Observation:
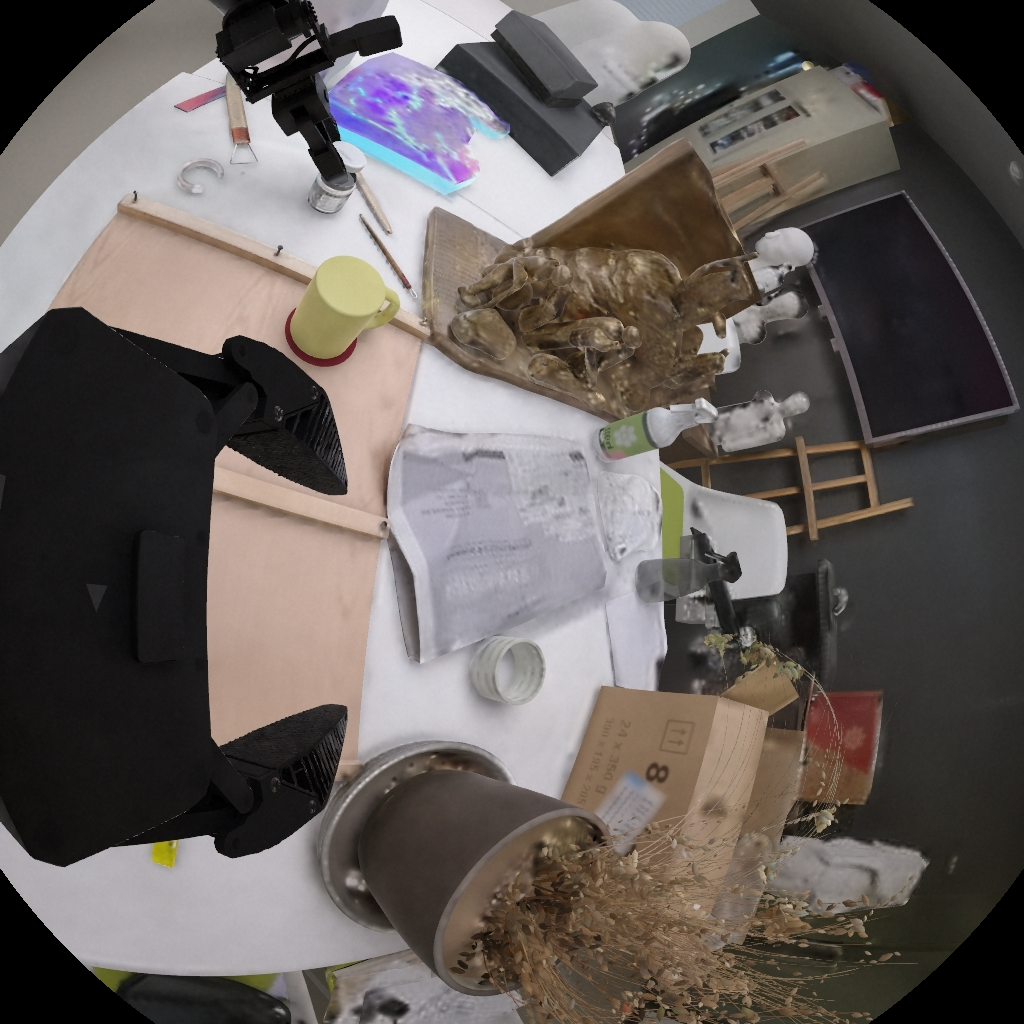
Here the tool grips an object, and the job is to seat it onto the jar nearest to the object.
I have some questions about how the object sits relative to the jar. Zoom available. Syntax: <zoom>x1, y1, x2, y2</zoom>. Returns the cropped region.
<zoom>290, 110, 390, 210</zoom>
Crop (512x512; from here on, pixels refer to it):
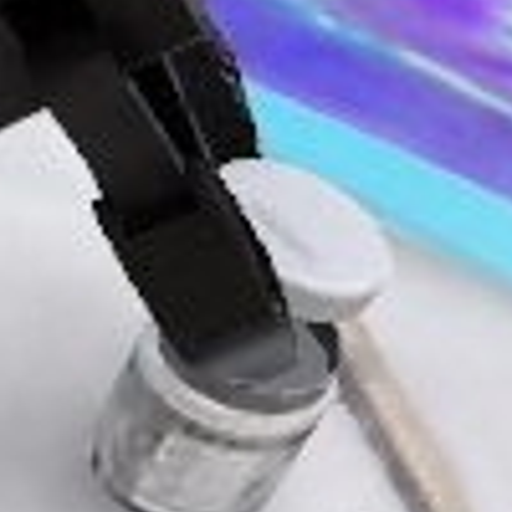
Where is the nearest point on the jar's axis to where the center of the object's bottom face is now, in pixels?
(278,297)
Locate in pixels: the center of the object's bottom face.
(281,251)
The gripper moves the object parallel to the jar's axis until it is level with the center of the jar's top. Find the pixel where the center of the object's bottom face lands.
(260,285)
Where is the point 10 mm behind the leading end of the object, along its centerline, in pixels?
(301,226)
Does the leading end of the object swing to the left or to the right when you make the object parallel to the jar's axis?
Right
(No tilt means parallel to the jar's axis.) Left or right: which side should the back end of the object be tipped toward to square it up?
Left
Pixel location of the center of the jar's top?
(257,332)
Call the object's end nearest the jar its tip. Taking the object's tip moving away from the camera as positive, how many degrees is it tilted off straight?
-4°
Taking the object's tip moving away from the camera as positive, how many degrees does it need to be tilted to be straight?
4°
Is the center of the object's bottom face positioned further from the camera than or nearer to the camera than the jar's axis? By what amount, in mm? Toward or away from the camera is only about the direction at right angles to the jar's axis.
Unclear from this view: somewhere between 15.0 mm further and 25.0 mm further. A closer look or another angle would help.
